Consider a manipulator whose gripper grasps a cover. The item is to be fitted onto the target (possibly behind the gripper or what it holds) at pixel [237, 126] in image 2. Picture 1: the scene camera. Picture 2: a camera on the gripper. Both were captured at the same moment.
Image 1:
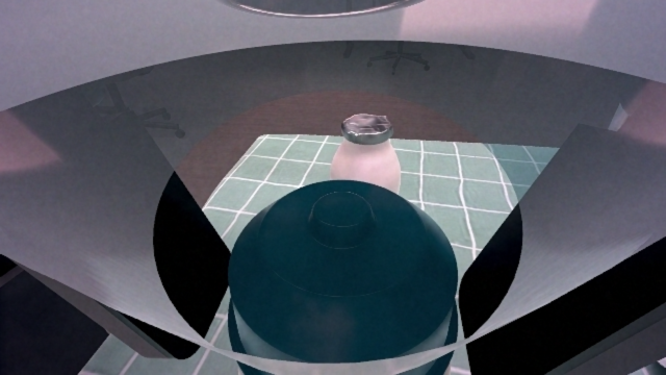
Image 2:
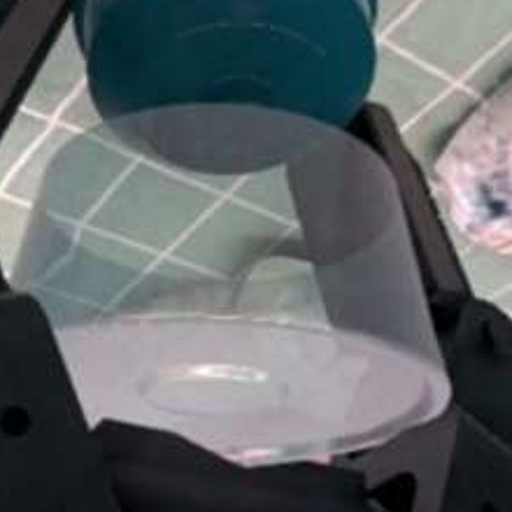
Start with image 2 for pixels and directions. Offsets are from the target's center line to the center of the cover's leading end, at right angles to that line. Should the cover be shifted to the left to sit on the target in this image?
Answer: No
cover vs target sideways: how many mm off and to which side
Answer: 3.5 mm, left
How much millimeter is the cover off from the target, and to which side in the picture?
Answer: 3.5 mm to the left
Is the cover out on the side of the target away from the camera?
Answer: Yes
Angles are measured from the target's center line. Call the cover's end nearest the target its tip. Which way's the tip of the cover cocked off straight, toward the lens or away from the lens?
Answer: Toward
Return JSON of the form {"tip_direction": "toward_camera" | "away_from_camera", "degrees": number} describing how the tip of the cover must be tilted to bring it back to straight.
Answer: {"tip_direction": "away_from_camera", "degrees": 10.8}
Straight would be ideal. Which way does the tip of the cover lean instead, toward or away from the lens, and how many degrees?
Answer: Toward the lens, 10.8°
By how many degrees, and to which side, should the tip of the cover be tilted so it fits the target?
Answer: 5.5° to the left
